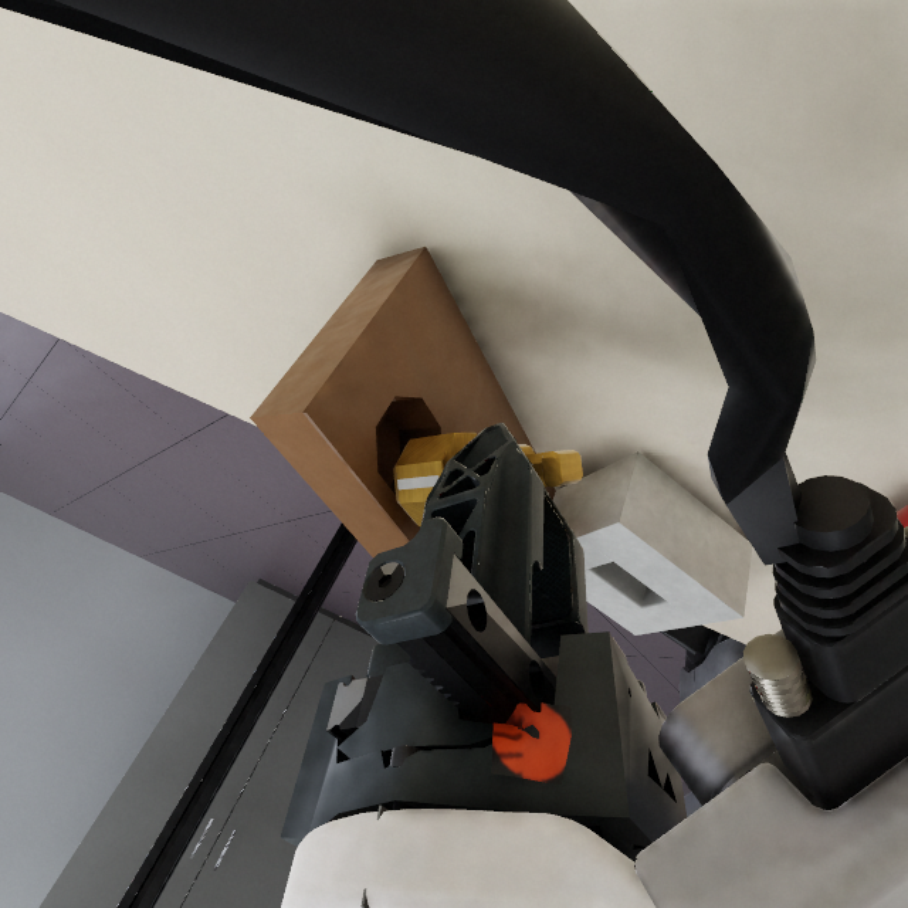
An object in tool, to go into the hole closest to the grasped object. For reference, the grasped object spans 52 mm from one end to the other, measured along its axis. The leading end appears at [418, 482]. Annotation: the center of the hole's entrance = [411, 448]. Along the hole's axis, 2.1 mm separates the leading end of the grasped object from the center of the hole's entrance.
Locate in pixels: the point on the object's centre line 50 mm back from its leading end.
[566, 467]
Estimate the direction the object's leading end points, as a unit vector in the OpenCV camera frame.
[-0.81, 0.10, 0.58]
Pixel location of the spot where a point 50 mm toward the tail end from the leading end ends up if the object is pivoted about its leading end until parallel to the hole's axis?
[568, 481]
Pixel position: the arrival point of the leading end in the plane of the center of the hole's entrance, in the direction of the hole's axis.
[412, 482]
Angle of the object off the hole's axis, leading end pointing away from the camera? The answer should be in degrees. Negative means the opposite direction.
1
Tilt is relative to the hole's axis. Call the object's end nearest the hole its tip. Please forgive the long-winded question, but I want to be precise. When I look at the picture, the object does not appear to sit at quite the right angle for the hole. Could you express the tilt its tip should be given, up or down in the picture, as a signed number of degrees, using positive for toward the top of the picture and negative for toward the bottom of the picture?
+4°
